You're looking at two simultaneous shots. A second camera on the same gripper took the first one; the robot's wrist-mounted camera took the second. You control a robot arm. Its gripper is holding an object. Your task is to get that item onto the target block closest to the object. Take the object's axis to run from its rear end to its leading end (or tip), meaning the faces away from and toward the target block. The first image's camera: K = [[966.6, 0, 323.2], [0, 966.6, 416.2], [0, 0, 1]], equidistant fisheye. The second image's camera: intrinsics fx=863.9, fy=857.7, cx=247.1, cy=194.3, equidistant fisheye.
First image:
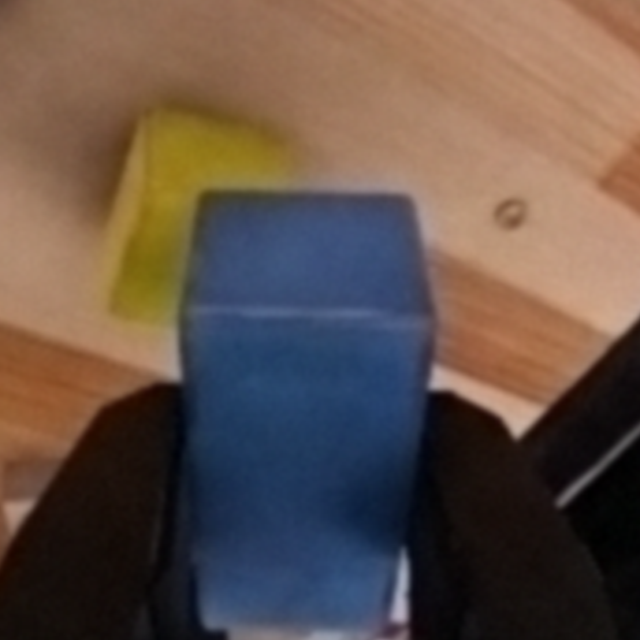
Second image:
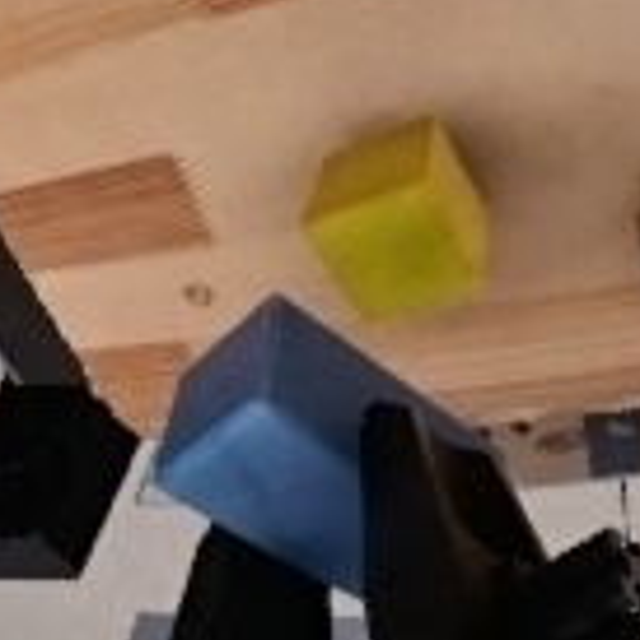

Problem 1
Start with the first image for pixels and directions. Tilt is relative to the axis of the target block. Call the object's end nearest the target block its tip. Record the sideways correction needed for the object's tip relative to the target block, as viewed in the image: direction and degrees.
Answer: Left, 8°
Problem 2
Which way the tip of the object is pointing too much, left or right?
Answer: It points too much to the right.
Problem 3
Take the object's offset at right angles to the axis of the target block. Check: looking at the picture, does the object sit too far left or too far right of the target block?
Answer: Too far right
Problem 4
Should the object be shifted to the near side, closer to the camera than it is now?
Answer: No
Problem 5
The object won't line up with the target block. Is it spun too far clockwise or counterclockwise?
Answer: It's spun 19° too far counterclockwise.
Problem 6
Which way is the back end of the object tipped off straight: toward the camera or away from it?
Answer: The back end is tipped toward the camera.
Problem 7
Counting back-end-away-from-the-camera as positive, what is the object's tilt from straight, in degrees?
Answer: -4 degrees
